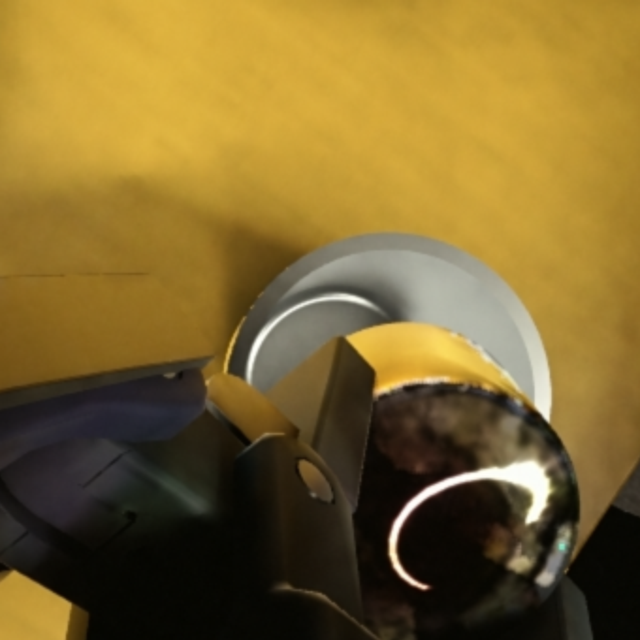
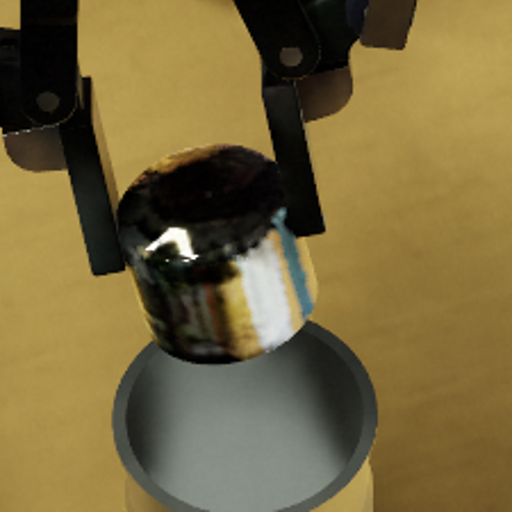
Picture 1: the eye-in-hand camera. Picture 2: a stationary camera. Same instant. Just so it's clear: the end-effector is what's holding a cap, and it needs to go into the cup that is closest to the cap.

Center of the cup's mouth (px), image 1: (390, 399)
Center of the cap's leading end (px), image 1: (401, 445)
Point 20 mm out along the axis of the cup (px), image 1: (412, 405)
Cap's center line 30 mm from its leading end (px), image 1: (434, 530)
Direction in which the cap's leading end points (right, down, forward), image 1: [-0.12, -0.32, 0.94]
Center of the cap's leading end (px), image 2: (231, 304)
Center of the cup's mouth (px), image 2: (244, 417)
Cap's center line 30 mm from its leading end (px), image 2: (199, 200)
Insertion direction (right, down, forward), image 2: [0.03, 0.65, 0.76]
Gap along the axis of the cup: 33 mm
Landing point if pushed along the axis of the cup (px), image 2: (237, 394)
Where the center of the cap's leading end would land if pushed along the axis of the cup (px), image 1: (367, 428)

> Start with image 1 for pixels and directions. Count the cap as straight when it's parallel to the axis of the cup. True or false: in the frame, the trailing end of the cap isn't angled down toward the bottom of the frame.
False

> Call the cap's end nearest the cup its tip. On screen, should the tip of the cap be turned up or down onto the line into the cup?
down

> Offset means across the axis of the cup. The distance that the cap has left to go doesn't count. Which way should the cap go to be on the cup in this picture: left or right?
right

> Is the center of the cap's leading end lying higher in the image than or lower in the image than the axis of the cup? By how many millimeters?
Lower, 5 mm

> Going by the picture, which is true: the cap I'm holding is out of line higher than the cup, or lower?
lower
